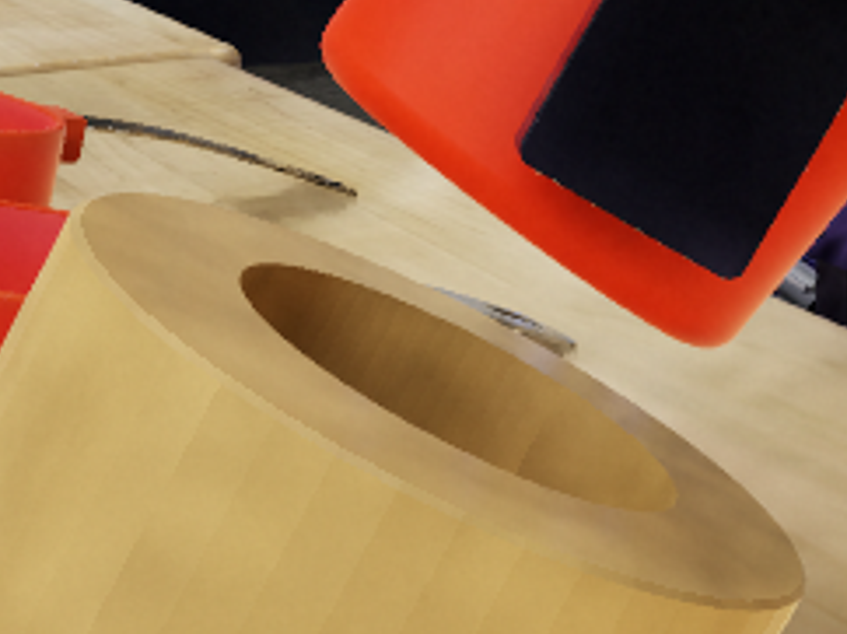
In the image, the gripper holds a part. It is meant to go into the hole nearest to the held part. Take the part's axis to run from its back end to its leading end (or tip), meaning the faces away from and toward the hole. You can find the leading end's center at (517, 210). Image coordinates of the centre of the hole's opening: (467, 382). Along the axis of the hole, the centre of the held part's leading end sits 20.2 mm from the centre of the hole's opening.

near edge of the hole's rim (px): (440, 440)
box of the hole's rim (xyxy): [239, 263, 676, 511]
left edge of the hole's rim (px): (246, 266)
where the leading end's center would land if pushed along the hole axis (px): (424, 380)
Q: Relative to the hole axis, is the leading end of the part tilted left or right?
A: left
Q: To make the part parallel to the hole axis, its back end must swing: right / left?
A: left
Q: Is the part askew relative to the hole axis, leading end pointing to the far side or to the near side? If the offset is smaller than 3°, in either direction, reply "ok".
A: ok
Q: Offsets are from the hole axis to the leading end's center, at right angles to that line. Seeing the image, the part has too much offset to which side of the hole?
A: The left
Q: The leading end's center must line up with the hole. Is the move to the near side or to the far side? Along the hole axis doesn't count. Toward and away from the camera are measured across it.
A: far side
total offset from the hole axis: 9.6 mm
